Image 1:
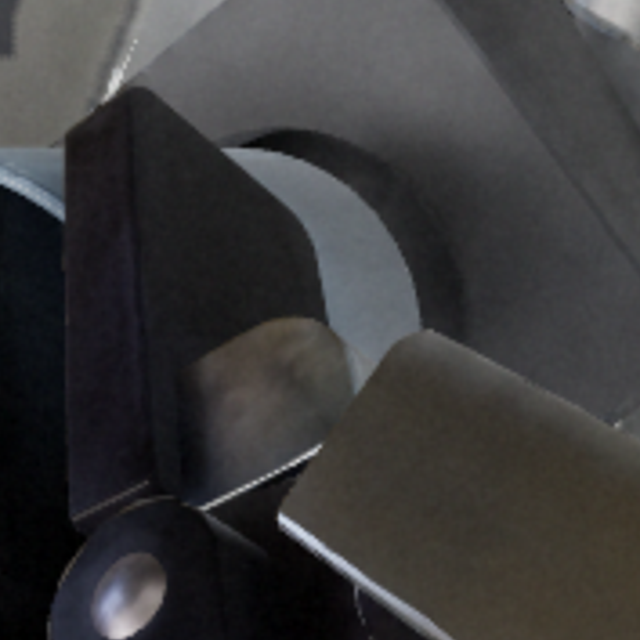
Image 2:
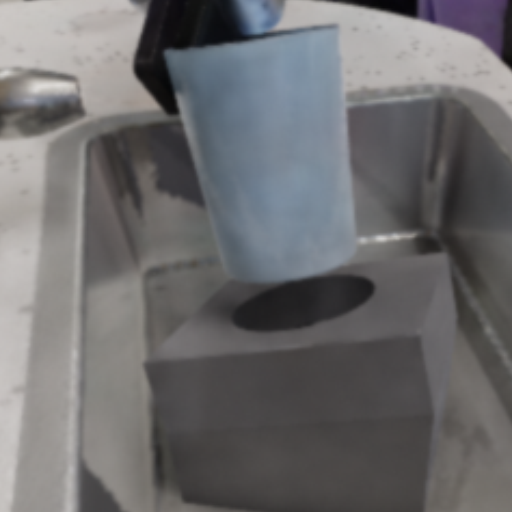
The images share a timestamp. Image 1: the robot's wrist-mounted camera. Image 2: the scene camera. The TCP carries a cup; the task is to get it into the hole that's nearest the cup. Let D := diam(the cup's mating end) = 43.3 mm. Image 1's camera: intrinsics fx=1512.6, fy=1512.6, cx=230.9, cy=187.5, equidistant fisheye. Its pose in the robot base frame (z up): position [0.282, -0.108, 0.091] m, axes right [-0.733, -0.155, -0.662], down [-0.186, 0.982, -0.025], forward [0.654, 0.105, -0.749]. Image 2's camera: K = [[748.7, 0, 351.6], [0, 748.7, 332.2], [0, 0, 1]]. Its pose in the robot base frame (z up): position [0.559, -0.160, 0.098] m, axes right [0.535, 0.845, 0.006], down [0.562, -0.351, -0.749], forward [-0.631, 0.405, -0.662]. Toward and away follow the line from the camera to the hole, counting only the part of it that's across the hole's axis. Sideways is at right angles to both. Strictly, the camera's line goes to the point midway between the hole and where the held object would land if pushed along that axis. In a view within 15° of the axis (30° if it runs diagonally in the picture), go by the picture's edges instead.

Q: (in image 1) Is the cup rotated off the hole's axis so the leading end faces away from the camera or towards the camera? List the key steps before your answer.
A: Leading end at (249, 329)
10 mm back along its center line: (213, 344)
If it were straight, that would be at (219, 342)
The difference has a component of 6.7 px away from the camera
At about 8.58 px/mm, that's 6.7 / 8.58 = 0.8 mm
Its rear end leans asin(0.8 / 10) = 5° that way, so its leading end points towards the camera
Answer: Towards

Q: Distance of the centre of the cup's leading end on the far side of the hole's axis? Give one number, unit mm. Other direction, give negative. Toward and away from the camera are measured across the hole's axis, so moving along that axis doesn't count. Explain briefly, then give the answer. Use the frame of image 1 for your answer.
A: Image 1: leading end at (249, 329), hole at (279, 316)
Image 2: leading end at (291, 260), hole at (303, 301)
Let g be the gap along the axis, d the offset away from image 1's camera, and s the offset downward in image 1
s ≈ 0.0 mm
In image 1 it looks 3.8 mm out along the axis: 0.33 g + 0.95 d = 3.8
In image 2 it looks 13.3 mm out along the axis: 0.95 g - 0.17 d + 0.26 s = 13.3
Solving: g = 13.9 mm, d = -0.8 mm
Answer: -0.8
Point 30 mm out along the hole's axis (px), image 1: (193, 353)
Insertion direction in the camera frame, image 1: [0.33, -0.05, 0.94]
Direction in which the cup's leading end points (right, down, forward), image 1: [0.40, -0.08, 0.92]
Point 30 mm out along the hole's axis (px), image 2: (280, 209)
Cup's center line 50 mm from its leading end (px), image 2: (261, 93)
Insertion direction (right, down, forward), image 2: [0.20, 0.91, 0.37]
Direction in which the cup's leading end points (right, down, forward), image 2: [0.13, 0.90, 0.41]
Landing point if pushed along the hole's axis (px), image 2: (301, 301)
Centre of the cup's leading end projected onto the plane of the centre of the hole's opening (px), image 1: (284, 314)
